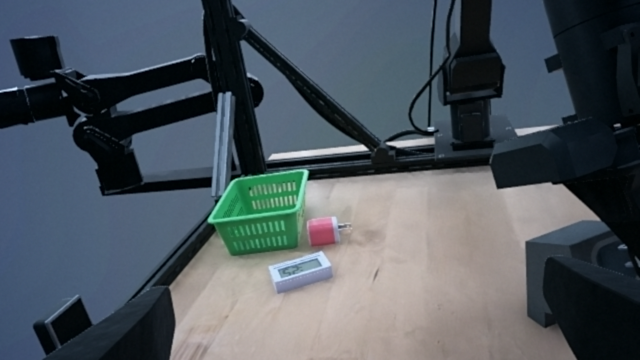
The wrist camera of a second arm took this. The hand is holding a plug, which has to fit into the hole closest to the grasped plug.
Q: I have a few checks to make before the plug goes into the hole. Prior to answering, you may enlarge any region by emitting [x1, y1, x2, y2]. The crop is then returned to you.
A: [510, 170, 640, 300]
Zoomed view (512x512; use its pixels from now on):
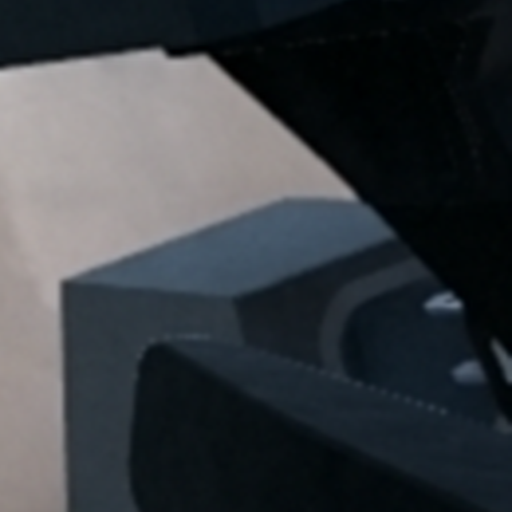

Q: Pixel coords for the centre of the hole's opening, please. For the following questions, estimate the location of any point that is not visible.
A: [421, 374]

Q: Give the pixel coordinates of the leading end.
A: [446, 337]

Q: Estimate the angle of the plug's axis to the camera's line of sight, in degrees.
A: 49

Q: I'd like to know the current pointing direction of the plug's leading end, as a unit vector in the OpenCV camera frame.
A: [-0.31, 0.14, 0.94]

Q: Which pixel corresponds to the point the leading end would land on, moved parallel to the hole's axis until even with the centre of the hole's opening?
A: [412, 334]

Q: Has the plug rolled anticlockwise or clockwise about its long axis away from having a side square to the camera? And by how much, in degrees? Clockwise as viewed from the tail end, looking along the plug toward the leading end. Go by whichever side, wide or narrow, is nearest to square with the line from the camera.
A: 23° anticlockwise

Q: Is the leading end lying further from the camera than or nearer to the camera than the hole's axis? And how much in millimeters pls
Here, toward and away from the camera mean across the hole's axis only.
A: 2.4 mm nearer

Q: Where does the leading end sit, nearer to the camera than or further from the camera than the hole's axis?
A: Nearer

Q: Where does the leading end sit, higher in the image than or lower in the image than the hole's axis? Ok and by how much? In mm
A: 7.0 mm higher

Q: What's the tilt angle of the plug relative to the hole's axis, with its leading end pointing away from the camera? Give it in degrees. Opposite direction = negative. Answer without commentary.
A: -2

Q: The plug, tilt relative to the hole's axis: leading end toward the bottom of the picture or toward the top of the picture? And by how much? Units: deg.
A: 5° down

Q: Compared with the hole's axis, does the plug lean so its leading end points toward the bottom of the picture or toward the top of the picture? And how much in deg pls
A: 5° down
